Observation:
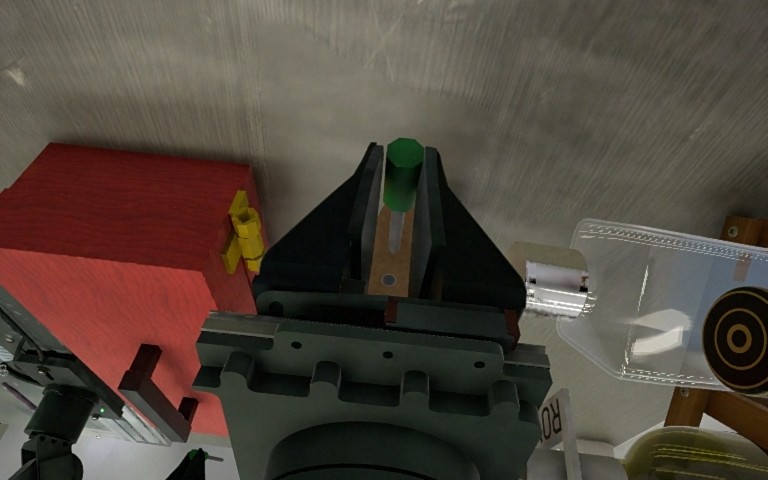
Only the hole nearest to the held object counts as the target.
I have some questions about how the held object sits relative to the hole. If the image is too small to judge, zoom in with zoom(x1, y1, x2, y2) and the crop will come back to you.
zoom(330, 170, 450, 290)
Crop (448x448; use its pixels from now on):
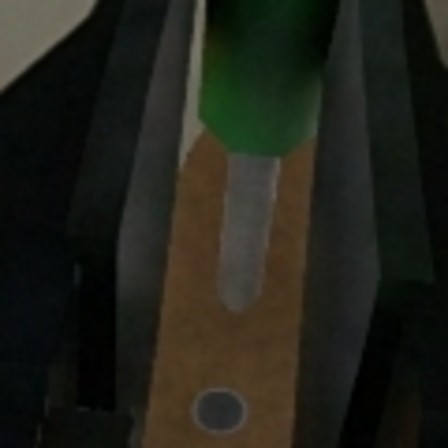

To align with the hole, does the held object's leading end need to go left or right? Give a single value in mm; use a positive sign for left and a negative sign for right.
0

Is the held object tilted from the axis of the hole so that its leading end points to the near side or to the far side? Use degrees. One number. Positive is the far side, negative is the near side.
10

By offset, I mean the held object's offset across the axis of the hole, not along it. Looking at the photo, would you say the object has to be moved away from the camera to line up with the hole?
No

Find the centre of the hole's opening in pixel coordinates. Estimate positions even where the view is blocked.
[219, 410]

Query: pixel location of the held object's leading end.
[236, 302]

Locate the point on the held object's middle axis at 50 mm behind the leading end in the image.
[262, 96]

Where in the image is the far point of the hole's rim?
[222, 390]

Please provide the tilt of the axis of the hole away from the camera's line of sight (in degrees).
34 deg

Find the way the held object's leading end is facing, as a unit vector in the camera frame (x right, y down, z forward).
[-0.04, 0.48, 0.87]

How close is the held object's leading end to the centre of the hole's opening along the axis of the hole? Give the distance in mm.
17 mm

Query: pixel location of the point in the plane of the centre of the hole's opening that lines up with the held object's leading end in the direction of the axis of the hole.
[227, 373]

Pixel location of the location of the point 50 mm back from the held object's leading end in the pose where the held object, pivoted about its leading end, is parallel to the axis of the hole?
[270, 37]
